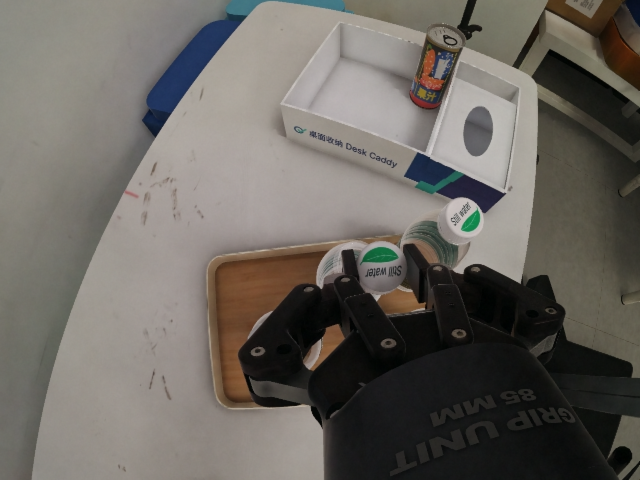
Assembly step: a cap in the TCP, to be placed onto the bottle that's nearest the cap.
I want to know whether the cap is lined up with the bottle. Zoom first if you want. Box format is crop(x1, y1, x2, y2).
crop(320, 210, 440, 330)
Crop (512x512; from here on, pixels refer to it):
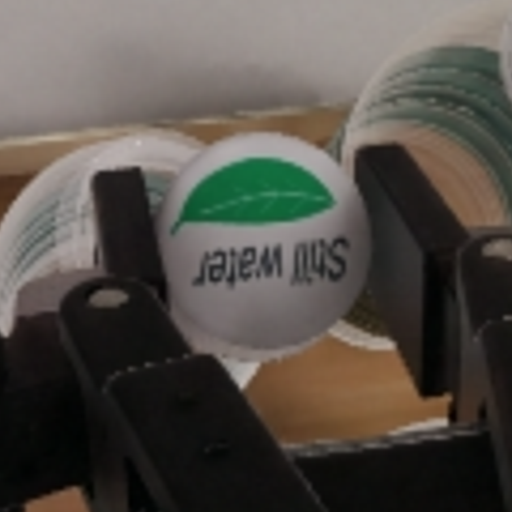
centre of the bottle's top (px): [160, 208]
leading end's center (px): [252, 256]
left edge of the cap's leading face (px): [145, 258]
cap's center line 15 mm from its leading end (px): [264, 239]
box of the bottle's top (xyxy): [77, 129, 241, 289]
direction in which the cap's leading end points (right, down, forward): [0.06, 0.25, 0.97]
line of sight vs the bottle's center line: 14°
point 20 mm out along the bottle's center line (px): [171, 175]
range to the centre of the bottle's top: 21.8 cm
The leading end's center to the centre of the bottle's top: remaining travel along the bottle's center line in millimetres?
Hard to tell from nearly end-on: probably 0 to 21 mm. A side view would settle it.
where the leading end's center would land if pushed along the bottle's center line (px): [249, 259]
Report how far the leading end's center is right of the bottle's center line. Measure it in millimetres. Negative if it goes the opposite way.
13.6
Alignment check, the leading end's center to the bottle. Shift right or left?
left
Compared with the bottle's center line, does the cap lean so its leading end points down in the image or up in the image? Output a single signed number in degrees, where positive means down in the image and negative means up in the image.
-2
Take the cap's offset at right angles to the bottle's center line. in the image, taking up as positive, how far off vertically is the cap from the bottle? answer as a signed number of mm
-8.3 mm
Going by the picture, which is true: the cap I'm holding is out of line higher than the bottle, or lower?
lower
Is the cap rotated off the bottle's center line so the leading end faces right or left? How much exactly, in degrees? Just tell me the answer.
right, 2°
